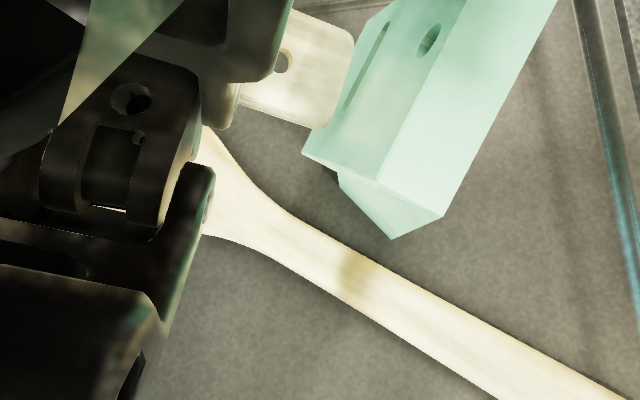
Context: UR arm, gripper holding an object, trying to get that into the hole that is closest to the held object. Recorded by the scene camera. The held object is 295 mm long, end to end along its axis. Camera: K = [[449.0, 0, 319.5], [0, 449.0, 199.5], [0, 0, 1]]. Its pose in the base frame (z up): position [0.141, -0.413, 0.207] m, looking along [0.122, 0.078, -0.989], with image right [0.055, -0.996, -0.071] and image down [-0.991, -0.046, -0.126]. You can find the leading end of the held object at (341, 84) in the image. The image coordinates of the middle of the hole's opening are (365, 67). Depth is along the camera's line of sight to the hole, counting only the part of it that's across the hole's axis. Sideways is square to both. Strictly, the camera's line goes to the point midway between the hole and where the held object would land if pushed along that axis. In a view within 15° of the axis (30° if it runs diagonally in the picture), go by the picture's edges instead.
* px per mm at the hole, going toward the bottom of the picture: 3.9
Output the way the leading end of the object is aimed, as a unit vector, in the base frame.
[-0.16, -0.89, -0.42]
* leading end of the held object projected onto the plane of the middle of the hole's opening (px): (353, 91)
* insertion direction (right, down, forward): [0.87, 0.43, 0.25]
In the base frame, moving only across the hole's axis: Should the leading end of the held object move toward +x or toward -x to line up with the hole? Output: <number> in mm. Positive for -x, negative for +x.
-7
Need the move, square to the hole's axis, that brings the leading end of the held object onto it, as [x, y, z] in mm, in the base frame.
[6.8, -2.9, 0.4]
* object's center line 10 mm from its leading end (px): (306, 71)
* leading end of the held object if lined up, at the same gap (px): (352, 60)
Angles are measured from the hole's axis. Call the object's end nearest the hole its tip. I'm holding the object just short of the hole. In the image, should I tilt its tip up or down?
Down
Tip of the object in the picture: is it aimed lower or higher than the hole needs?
higher
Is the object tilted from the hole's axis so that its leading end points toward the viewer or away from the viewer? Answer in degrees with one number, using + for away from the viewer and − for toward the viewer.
7
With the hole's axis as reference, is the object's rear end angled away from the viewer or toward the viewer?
toward
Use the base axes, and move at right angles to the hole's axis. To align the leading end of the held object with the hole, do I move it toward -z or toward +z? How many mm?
0 mm
